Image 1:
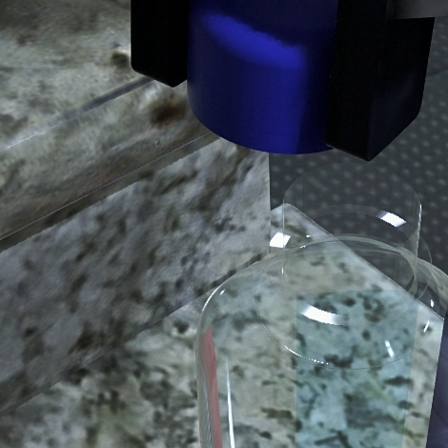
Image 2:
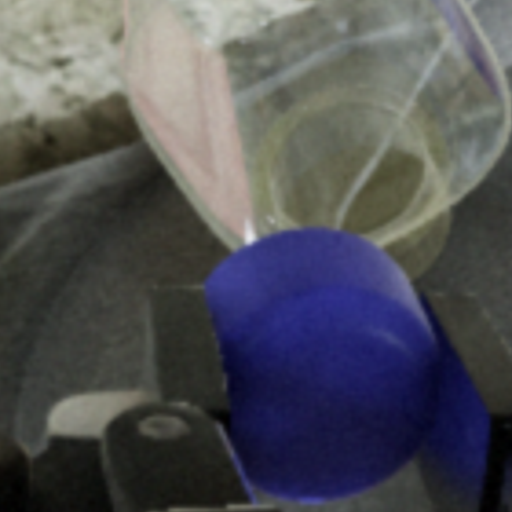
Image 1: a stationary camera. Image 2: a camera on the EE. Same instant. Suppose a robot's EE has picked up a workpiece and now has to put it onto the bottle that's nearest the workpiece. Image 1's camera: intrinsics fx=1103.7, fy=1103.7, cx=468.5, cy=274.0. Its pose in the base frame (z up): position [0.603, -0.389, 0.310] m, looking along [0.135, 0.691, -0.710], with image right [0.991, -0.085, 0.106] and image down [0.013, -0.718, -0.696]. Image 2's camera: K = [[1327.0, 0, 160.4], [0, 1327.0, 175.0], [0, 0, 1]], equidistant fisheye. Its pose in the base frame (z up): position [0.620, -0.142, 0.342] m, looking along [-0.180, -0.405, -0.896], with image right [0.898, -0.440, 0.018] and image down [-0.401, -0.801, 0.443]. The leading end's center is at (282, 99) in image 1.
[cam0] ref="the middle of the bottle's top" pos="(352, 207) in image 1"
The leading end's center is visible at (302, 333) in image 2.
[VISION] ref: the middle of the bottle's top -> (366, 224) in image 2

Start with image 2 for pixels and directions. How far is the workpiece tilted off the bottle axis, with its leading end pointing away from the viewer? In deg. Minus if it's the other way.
3
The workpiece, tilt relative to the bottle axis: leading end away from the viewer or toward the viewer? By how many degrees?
3 degrees away
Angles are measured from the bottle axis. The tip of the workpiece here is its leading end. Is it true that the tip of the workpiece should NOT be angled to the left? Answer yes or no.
yes
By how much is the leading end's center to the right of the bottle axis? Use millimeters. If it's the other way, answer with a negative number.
-12.4
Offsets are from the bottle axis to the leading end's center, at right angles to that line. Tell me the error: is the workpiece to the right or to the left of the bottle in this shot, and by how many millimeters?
To the left, 12.4 millimeters
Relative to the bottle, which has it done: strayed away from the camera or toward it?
away
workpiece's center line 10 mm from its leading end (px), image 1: (286, 48)
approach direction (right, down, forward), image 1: [-0.11, 0.70, 0.71]
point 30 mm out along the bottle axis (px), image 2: (402, 336)
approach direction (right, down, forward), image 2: [-0.02, -0.44, 0.90]
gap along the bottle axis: 22.7 mm
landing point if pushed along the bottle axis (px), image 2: (285, 249)
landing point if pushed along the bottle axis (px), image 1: (284, 200)
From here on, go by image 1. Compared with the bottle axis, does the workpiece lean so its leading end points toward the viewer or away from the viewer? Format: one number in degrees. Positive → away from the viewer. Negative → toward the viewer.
-3
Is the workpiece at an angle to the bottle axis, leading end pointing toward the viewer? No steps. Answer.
yes
